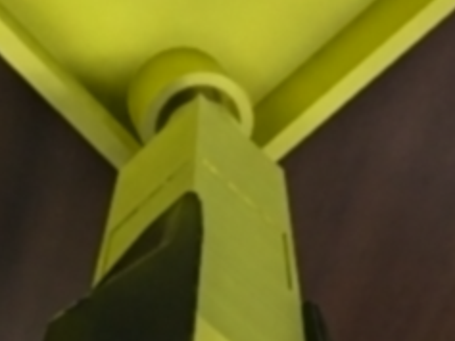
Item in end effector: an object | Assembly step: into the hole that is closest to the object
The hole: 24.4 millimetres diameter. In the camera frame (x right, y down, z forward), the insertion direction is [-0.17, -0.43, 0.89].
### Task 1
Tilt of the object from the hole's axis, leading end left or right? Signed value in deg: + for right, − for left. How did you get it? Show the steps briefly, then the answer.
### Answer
Leading end at (201, 133)
30 mm back along its center line: (199, 178)
If it were straight, that would be at (229, 175)
The difference has a component of 29.0 px left
At about 3.86 px/mm, that's 29.0 / 3.86 = 7.5 mm
Its rear end leans asin(7.5 / 30) = 14° that way, so its leading end points right
Answer: 14
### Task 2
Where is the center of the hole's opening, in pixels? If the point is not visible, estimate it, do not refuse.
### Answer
(198, 126)
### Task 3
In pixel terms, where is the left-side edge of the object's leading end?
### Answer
(164, 132)
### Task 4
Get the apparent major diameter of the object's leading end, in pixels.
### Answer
74 px
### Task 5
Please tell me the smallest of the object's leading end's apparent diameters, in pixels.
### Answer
67 px
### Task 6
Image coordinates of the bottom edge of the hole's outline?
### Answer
(197, 167)
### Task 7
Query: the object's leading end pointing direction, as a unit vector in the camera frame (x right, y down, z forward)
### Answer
[0.08, -0.45, 0.89]
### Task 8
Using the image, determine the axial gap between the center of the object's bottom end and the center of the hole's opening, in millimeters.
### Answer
3.7 mm
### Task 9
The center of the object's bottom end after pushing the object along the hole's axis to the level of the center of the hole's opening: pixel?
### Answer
(198, 128)
